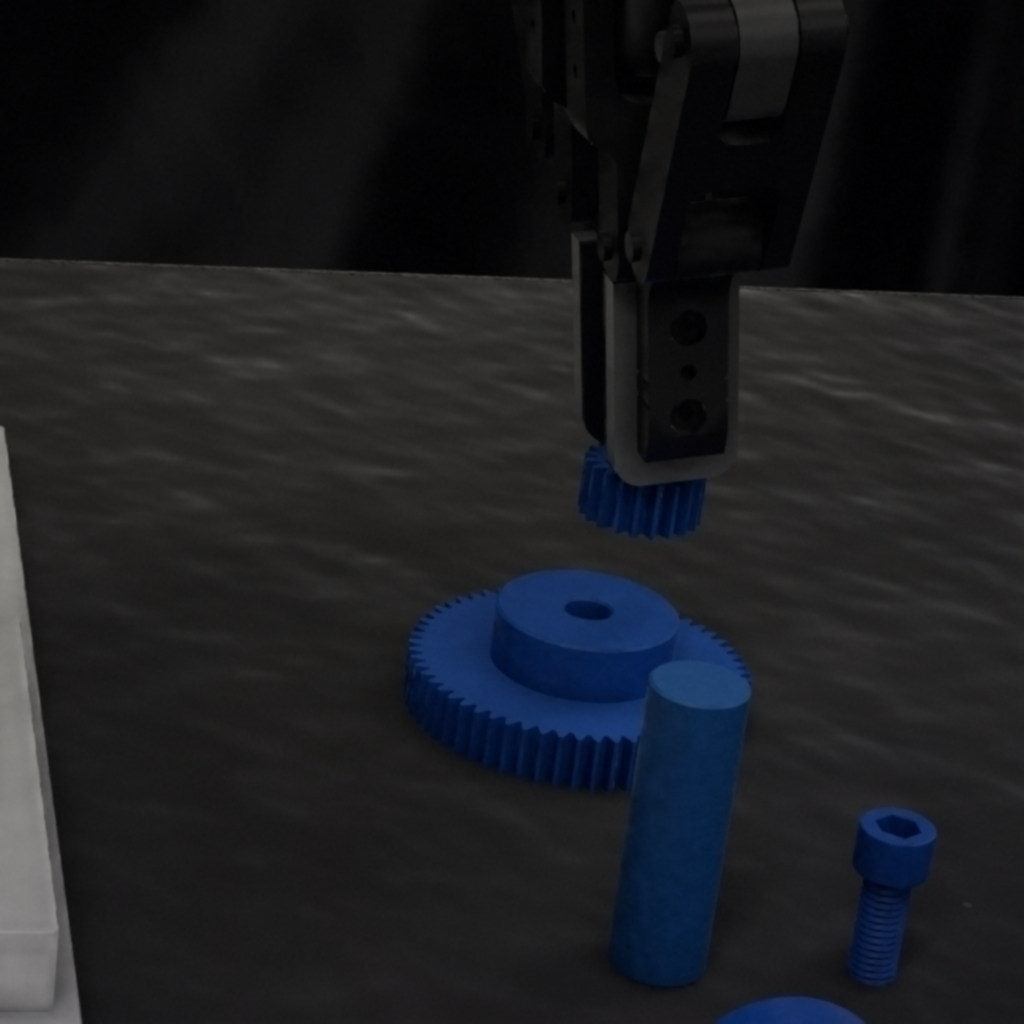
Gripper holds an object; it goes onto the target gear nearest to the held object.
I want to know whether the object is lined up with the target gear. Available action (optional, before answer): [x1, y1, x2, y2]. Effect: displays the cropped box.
[320, 320, 820, 820]
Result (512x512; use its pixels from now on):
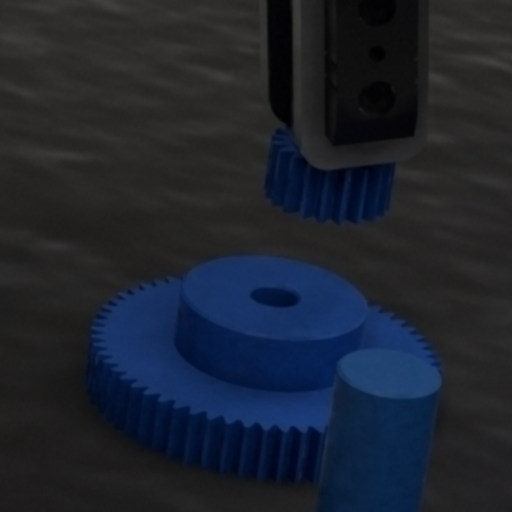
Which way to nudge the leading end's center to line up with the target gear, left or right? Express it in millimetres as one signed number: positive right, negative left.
-6.5
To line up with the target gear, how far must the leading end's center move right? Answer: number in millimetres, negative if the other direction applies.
-6.5
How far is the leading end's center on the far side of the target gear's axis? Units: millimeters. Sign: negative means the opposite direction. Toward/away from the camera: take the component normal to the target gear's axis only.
5.4
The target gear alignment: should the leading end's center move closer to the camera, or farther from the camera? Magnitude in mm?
5.4 mm closer
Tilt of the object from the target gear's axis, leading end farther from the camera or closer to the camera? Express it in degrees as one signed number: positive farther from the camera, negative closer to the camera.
-1
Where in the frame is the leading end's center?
(326,199)
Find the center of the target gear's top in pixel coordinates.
(274,295)
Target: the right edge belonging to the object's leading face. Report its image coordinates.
(388,208)
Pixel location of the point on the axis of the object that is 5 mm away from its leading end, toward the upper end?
(330,172)
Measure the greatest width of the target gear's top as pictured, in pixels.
190
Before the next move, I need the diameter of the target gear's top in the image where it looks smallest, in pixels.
80
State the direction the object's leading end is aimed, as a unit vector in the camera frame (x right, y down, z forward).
[-0.12, 0.92, 0.38]
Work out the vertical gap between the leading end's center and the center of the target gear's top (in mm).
16.9
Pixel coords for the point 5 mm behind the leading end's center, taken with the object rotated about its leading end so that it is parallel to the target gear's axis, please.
(330,173)
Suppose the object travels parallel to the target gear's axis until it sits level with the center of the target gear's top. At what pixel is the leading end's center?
(313,287)
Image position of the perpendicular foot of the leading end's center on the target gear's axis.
(287,206)
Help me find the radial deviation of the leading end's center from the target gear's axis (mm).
8.4
